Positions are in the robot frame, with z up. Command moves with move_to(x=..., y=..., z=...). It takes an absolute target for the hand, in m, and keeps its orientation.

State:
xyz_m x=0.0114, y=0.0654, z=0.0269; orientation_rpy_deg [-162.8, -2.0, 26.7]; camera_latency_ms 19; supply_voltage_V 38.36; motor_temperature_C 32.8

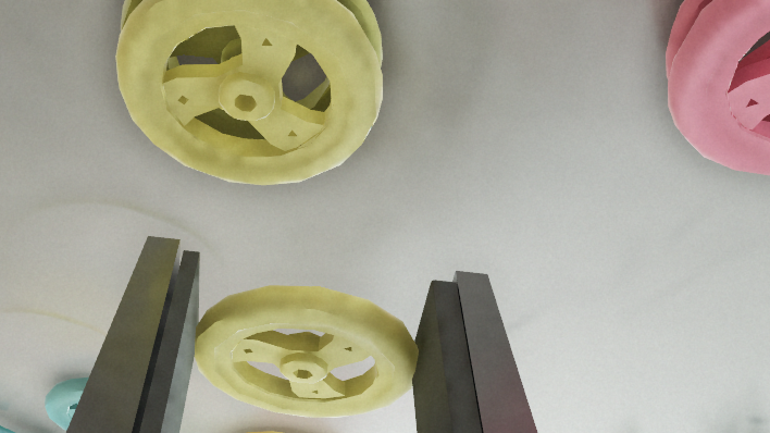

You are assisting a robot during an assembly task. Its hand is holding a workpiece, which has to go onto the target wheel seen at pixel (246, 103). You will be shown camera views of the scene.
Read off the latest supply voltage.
38.36 V
